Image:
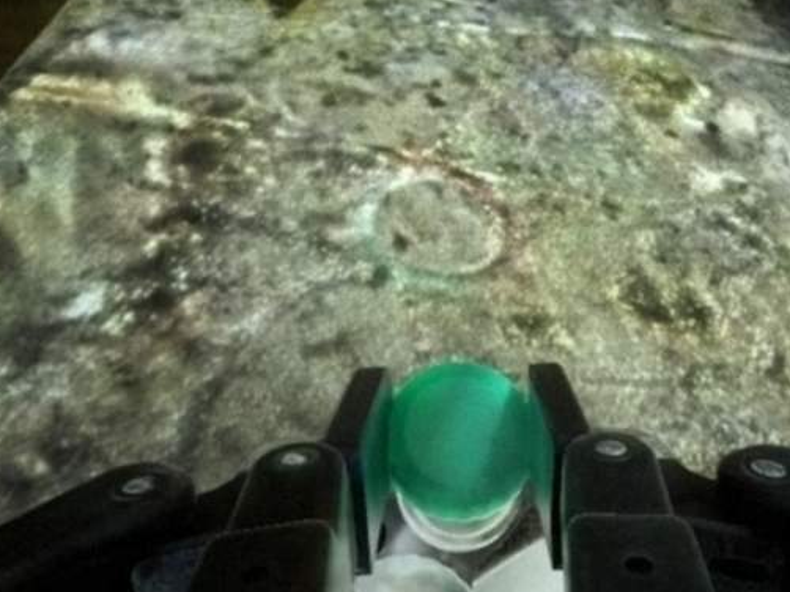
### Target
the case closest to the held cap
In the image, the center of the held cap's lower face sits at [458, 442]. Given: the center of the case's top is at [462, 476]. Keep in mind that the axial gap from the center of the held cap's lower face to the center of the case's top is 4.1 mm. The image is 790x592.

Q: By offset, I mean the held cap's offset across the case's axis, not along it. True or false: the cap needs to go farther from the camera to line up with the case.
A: False
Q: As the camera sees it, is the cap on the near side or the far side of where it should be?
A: the far side
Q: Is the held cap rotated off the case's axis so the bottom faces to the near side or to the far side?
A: Far side
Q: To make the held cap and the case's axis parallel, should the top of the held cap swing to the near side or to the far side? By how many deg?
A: Far side, 5°
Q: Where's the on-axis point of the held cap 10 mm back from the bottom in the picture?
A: [459, 429]
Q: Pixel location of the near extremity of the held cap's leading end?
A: [432, 520]
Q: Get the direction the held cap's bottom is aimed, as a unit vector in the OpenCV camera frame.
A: [-0.02, 0.51, 0.86]
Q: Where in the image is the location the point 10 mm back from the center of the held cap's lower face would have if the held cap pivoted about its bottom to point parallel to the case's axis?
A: [463, 426]
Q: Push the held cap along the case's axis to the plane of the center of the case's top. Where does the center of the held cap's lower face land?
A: [456, 449]
